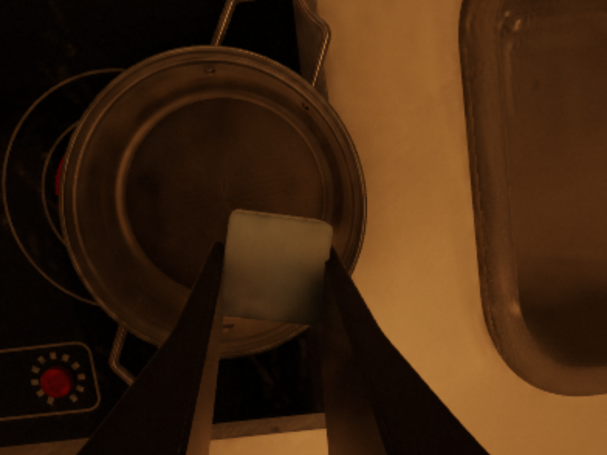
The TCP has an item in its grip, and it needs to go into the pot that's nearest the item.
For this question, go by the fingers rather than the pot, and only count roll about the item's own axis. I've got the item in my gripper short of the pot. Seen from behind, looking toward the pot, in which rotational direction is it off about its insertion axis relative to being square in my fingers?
Clockwise
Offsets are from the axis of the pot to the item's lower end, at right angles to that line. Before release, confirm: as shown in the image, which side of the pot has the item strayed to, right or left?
Right
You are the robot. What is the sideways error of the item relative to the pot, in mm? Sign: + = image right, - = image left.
+20.9 mm
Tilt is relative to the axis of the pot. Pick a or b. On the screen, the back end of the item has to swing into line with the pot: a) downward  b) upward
a
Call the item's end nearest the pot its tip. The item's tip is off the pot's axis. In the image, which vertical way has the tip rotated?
Down
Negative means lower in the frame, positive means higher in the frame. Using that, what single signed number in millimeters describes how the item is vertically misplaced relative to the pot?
-9.7 mm
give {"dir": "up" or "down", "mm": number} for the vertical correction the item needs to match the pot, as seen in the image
{"dir": "up", "mm": 9.7}
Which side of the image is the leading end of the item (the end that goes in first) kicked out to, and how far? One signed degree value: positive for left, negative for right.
5°
